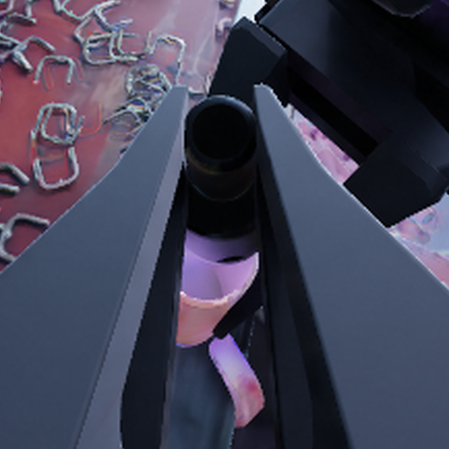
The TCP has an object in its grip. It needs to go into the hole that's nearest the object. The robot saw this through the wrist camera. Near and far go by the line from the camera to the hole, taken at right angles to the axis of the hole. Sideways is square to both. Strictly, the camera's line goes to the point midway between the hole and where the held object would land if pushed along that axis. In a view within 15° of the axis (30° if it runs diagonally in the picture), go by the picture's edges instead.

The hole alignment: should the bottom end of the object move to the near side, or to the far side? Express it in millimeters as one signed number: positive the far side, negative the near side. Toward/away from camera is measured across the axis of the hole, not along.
-2.1
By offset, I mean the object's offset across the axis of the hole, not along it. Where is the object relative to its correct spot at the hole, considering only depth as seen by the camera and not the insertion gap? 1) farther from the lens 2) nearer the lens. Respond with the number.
1
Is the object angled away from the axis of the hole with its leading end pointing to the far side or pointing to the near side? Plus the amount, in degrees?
far side, 10.0 degrees
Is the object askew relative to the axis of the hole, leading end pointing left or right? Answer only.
right
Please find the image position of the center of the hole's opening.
(207, 245)
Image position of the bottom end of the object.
(223, 206)
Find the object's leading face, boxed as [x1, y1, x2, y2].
[171, 154, 275, 265]
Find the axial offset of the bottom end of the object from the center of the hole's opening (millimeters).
24.4 mm
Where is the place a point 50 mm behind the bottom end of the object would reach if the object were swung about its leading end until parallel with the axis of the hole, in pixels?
(264, 110)
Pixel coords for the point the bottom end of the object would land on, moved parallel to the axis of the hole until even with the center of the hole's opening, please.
(209, 237)
